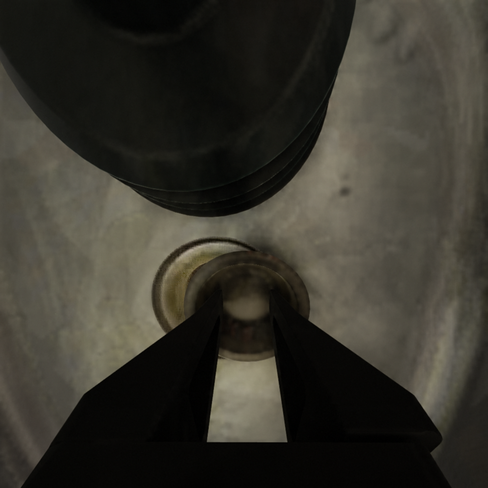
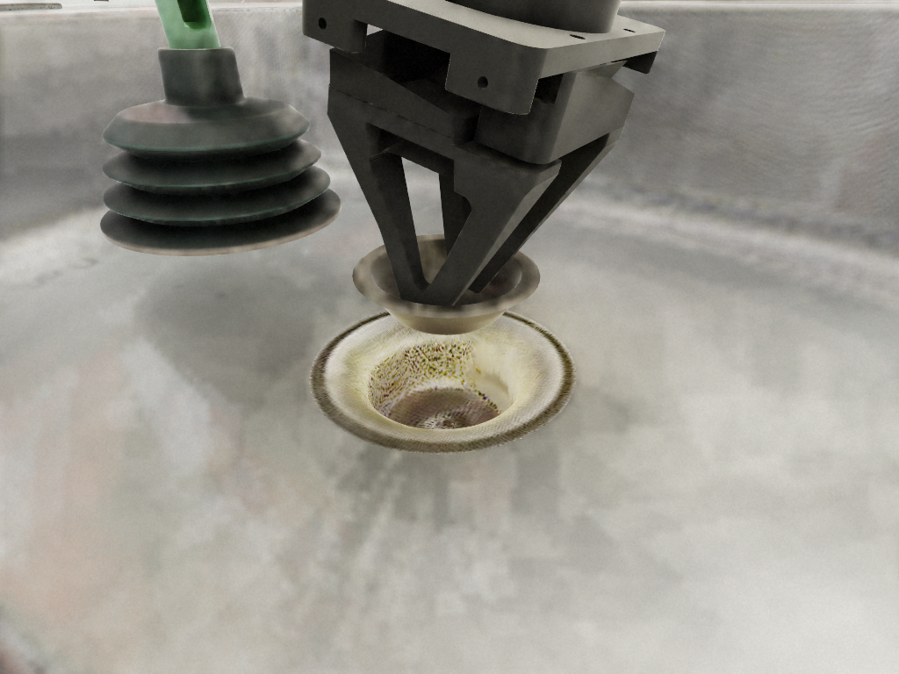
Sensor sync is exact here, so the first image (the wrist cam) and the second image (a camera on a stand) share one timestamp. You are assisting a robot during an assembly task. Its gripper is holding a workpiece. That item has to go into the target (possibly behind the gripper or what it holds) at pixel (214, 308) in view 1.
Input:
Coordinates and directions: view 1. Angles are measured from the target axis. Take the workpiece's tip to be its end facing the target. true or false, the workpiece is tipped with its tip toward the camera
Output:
true

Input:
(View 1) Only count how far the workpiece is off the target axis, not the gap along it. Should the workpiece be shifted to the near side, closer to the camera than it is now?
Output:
No

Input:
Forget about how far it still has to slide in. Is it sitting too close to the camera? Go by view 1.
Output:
Yes

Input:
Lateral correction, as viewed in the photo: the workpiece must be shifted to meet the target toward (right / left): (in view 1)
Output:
Left
